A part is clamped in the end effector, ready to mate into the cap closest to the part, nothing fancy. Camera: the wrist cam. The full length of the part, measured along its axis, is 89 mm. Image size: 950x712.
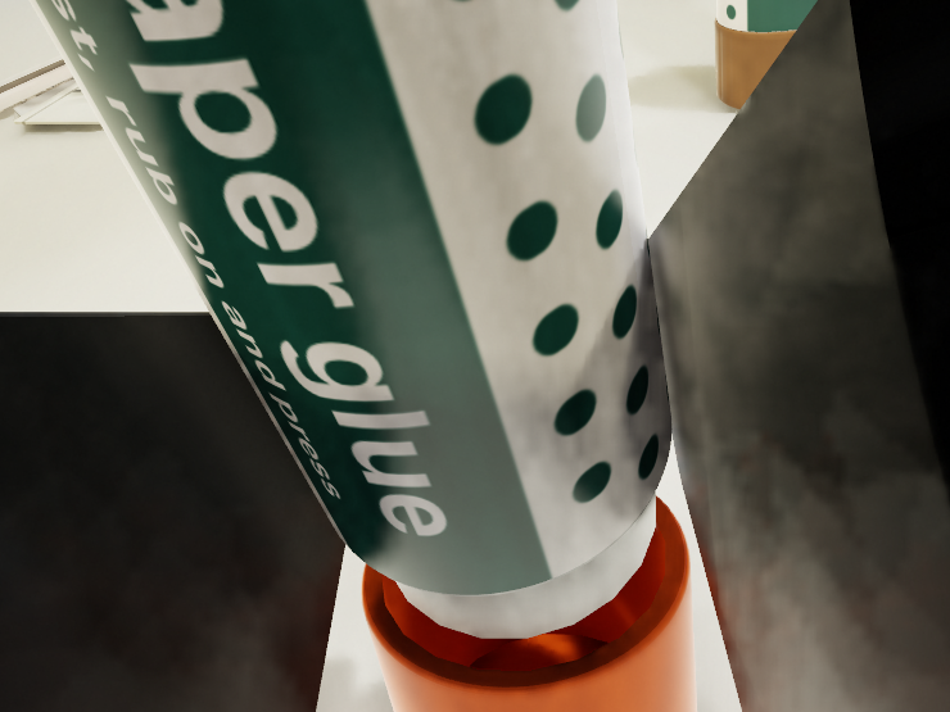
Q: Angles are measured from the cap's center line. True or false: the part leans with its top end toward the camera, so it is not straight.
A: True
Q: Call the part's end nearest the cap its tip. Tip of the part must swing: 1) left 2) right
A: 1
